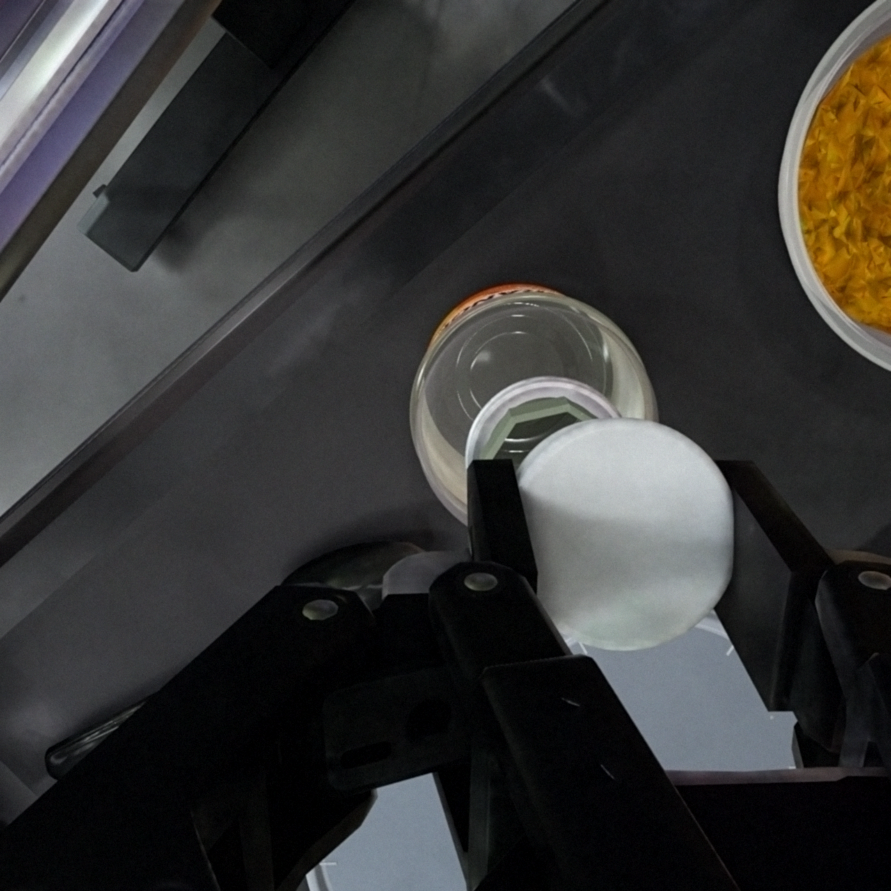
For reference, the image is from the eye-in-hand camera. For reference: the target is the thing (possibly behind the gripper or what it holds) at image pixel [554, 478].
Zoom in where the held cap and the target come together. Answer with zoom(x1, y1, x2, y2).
zoom(410, 310, 810, 710)
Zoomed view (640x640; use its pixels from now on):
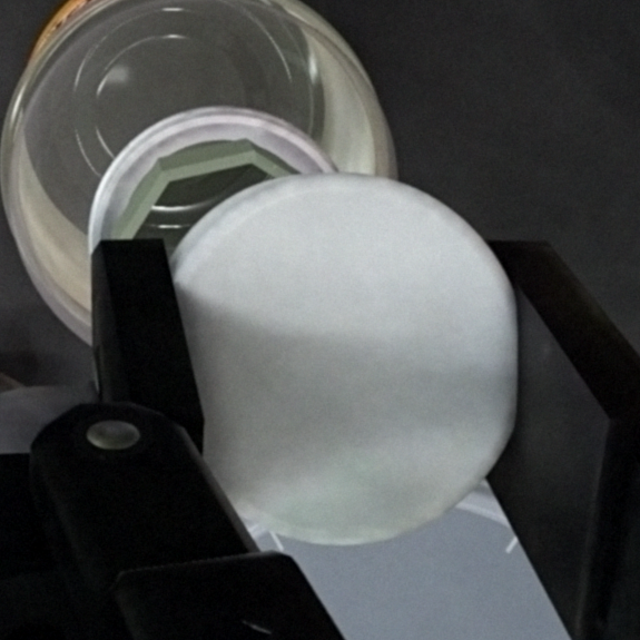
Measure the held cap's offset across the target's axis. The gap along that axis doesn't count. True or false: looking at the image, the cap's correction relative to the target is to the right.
False
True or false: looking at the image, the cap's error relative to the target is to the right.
True
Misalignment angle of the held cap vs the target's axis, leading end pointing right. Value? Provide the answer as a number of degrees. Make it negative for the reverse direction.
-1
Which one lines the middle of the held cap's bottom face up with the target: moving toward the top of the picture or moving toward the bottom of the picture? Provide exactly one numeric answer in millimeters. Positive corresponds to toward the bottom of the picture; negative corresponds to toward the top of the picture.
0.6
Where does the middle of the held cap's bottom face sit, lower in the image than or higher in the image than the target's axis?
higher
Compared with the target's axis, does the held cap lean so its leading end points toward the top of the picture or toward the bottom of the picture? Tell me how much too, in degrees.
down, 12°
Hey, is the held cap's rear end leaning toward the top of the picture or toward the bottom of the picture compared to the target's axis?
up
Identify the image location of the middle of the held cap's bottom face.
(318, 347)
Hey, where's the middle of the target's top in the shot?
(231, 269)
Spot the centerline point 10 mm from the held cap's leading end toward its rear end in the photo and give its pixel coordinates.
(336, 354)
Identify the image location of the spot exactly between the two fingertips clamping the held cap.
(311, 322)
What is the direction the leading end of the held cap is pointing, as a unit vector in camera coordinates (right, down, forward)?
[-0.01, 0.02, 1.00]
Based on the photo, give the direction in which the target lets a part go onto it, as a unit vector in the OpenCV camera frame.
[0.01, -0.20, 0.98]
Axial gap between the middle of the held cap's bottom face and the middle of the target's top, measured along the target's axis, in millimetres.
Hard to tell when looking along the axis: probably 31 to 53 mm. A look from the side would help.
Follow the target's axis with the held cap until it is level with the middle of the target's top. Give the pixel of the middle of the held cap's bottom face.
(274, 264)
